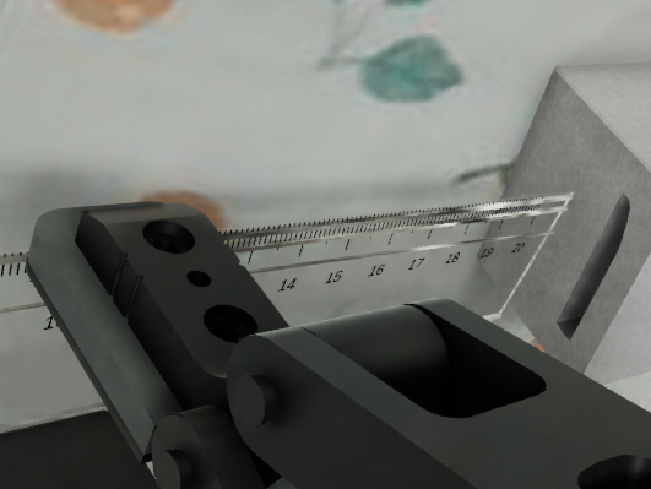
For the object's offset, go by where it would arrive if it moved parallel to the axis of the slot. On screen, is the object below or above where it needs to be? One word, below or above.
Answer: above

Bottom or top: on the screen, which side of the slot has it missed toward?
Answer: top

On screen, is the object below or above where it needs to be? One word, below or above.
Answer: above

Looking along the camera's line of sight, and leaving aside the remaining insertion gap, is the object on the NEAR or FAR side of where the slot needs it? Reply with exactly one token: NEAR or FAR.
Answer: FAR

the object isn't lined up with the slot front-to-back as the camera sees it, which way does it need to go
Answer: forward, toward the camera

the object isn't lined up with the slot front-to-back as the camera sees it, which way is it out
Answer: back, away from the camera

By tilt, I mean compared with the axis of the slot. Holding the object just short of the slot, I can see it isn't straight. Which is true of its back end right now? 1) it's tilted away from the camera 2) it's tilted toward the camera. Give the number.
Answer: 2

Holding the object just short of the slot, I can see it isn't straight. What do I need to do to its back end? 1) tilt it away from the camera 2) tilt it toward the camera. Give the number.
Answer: 1

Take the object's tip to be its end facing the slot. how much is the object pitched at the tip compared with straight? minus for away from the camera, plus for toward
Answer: -12°
